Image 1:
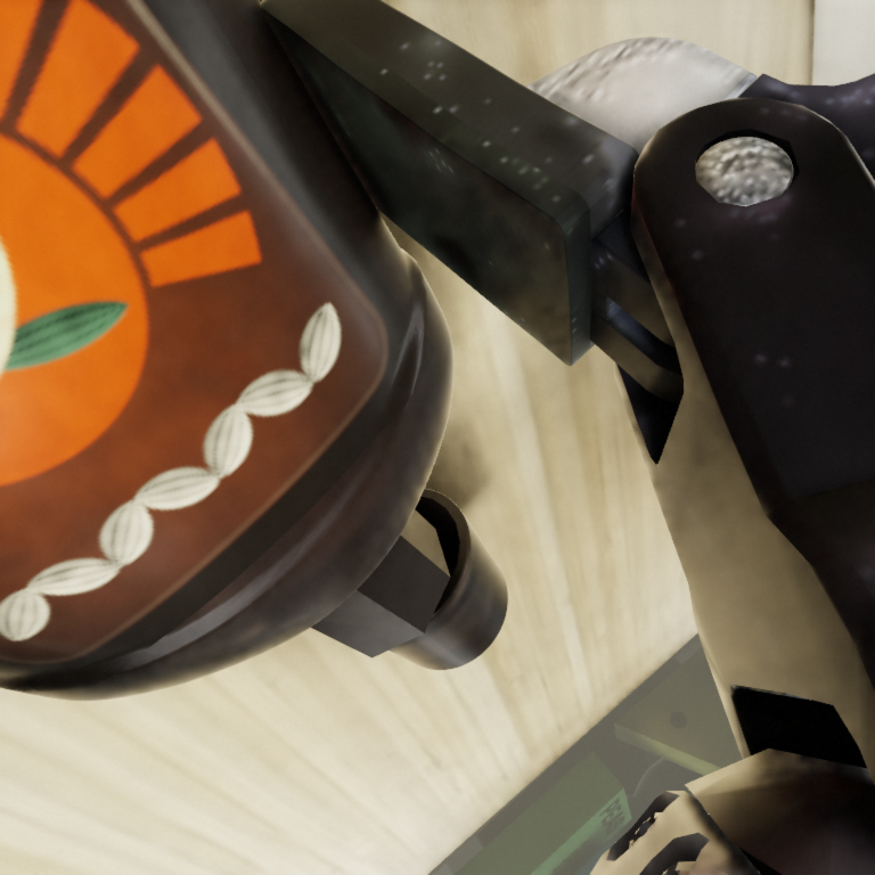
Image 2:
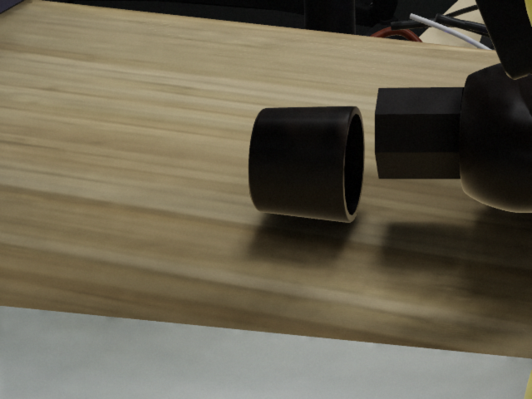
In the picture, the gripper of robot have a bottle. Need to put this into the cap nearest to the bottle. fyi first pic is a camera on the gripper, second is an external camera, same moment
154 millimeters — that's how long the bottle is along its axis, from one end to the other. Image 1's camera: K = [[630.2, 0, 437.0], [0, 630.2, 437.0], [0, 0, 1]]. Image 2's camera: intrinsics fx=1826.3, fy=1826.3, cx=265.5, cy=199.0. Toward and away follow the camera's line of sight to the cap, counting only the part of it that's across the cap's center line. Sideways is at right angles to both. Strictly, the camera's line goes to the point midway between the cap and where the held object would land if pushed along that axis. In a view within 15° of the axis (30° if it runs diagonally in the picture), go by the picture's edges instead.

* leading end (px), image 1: (383, 581)
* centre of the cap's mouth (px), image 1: (394, 557)
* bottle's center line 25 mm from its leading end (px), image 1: (299, 523)
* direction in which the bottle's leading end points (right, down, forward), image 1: [0.43, 0.51, 0.74]
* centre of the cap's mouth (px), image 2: (354, 164)
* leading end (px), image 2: (381, 133)
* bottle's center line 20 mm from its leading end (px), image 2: (455, 133)
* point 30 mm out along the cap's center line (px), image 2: (465, 170)
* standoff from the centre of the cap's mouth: 7 mm
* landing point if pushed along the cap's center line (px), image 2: (355, 132)
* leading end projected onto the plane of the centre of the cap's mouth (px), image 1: (401, 596)
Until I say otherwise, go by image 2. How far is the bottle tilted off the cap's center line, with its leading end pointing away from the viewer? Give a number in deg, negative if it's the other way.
-1
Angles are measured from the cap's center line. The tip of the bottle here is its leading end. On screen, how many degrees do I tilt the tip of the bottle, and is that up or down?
3°, up
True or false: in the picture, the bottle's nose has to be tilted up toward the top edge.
True
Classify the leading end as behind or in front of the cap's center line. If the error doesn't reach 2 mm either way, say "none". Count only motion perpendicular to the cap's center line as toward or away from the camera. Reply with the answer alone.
none
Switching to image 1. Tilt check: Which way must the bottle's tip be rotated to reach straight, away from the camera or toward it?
The tip must be rotated 2° toward the camera.
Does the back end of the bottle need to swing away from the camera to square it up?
Yes
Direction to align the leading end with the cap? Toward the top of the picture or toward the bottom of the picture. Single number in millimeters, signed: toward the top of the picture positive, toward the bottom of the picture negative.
5
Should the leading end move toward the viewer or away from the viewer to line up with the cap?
away
